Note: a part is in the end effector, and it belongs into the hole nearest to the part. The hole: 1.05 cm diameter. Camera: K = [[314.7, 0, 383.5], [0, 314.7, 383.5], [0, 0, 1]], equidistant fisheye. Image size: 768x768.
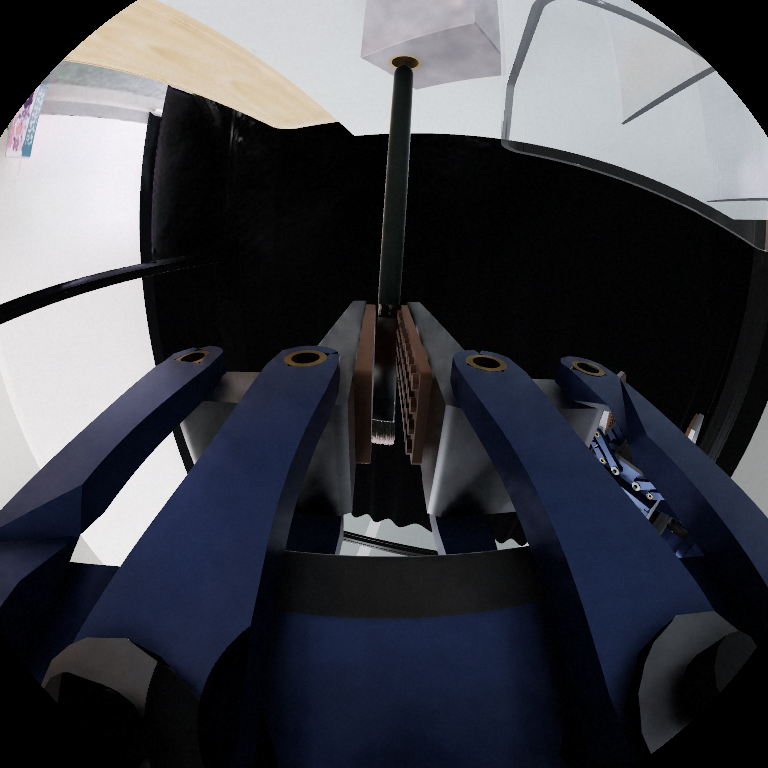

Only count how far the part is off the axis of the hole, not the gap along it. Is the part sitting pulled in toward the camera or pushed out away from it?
Pushed out away from the camera, 2.1 mm.

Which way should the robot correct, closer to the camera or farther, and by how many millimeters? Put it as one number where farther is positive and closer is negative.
-2.1 mm

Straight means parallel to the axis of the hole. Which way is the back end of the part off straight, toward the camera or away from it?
Toward the camera, by 11.6°.
